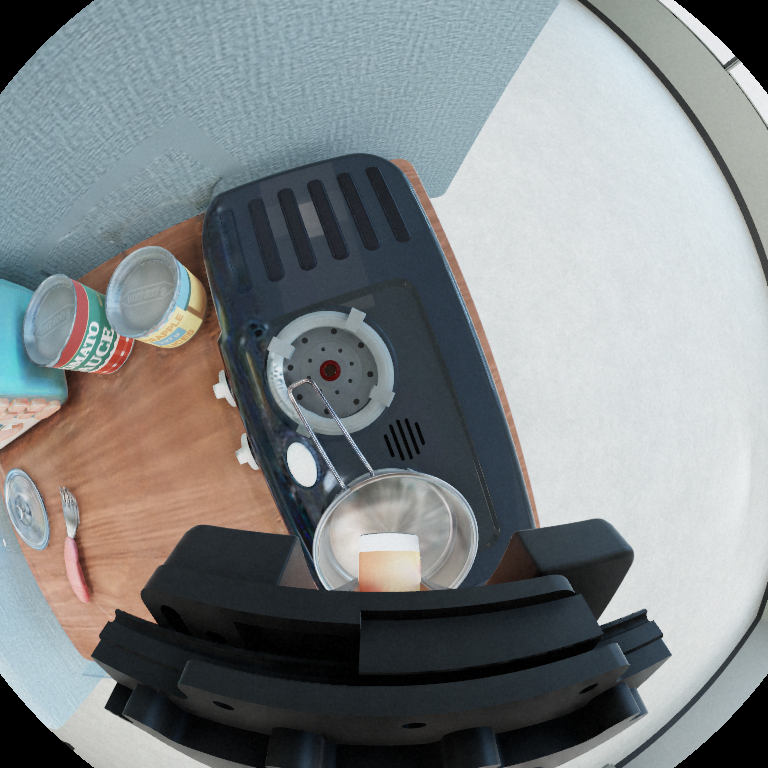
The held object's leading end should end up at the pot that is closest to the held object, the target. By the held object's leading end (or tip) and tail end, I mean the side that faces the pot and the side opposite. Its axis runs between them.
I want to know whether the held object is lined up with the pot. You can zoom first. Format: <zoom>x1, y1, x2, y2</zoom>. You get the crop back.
<zoom>180, 310, 560, 690</zoom>
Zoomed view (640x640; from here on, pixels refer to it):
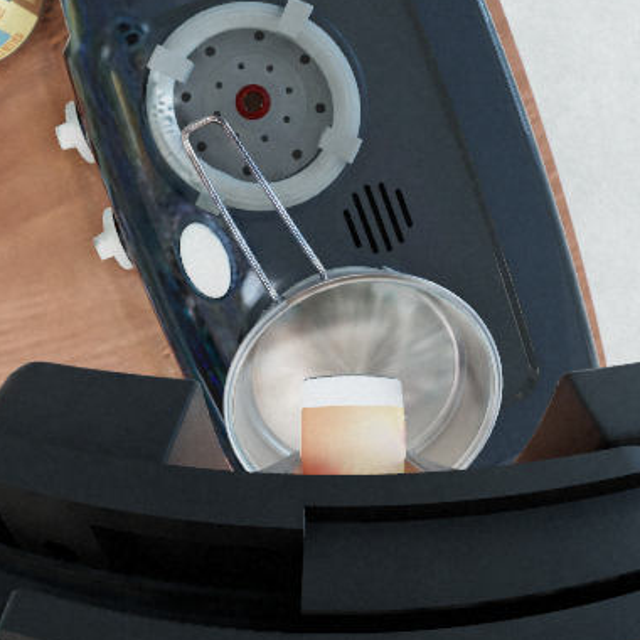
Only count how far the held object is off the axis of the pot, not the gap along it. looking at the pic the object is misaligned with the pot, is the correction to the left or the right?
to the right
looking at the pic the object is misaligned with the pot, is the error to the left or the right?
to the left
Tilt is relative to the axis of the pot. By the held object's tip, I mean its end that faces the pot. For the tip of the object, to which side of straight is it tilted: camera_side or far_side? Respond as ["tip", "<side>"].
["tip", "camera_side"]
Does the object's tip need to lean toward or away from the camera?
It needs to lean away from the camera.
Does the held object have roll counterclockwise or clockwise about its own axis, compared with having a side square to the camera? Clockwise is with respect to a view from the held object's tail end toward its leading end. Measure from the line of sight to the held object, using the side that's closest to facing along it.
clockwise
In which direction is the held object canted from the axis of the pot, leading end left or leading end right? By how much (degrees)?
right, 10°
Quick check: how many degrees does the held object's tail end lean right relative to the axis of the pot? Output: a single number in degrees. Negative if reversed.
-10
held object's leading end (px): (350, 447)
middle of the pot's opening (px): (369, 409)
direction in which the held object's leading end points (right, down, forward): [-0.02, -0.16, 0.99]
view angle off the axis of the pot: 29°
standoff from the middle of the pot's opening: 24.3 mm
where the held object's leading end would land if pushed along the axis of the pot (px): (339, 413)
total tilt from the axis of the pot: 14°
